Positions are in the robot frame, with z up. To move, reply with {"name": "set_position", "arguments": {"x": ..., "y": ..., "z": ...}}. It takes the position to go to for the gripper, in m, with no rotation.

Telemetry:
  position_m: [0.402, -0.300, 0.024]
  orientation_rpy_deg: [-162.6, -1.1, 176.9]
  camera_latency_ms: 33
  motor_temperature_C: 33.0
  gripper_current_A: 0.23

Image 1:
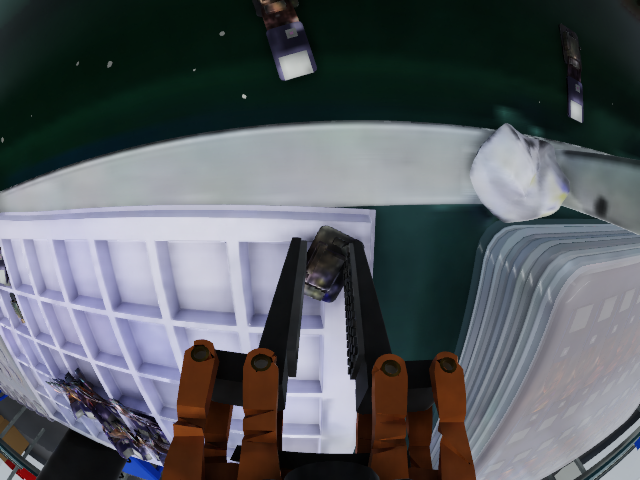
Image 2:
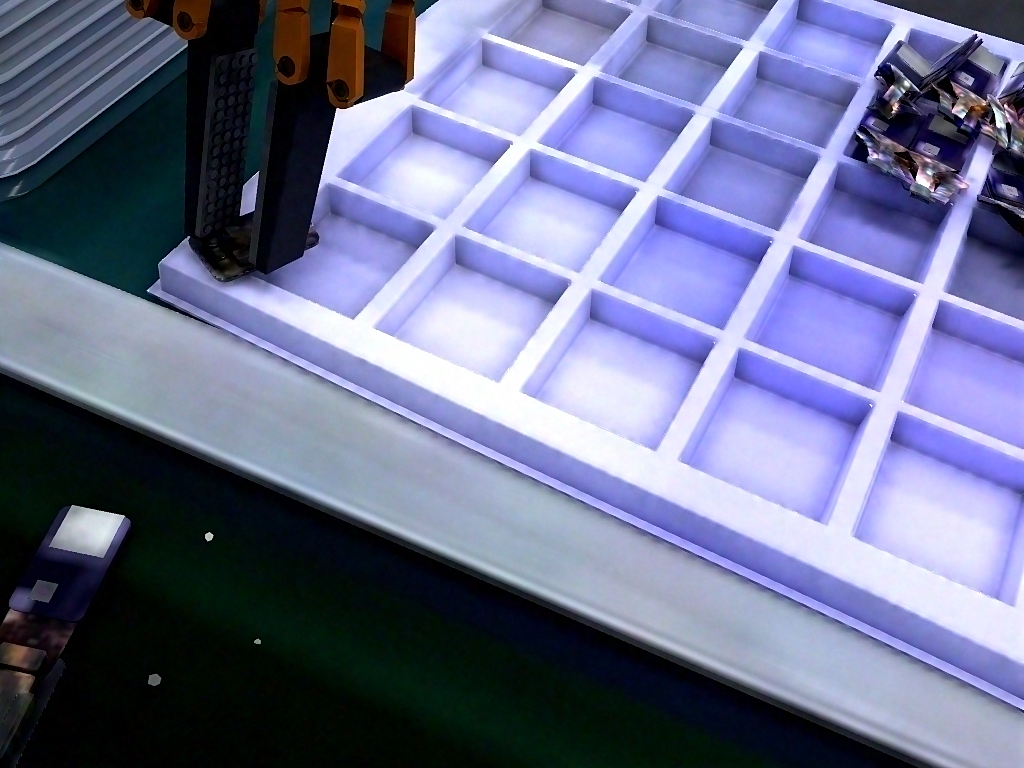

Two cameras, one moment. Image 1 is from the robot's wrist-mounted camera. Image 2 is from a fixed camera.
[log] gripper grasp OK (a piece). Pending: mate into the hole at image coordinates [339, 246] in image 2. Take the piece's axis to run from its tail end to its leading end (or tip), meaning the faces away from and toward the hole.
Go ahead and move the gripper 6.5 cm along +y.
{"name": "set_position", "arguments": {"x": 0.402, "y": -0.235, "z": 0.024}}

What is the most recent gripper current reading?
0.23 A
